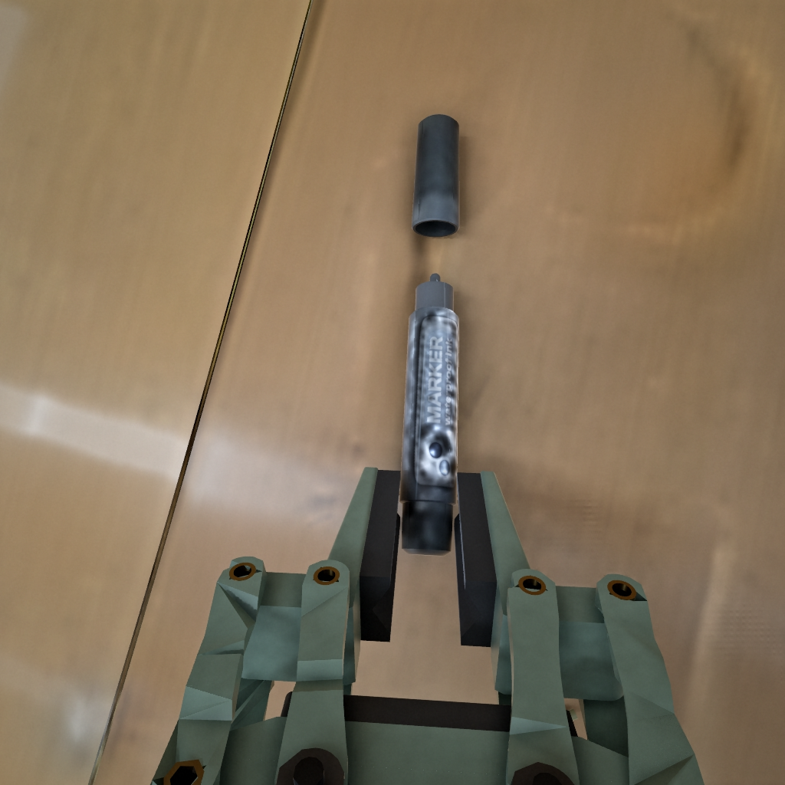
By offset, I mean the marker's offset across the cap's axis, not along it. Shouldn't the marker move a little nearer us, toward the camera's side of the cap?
No
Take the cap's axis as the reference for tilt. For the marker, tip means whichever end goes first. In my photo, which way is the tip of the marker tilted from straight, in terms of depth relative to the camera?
Away from the camera
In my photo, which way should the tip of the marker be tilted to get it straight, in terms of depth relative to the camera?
Toward the camera
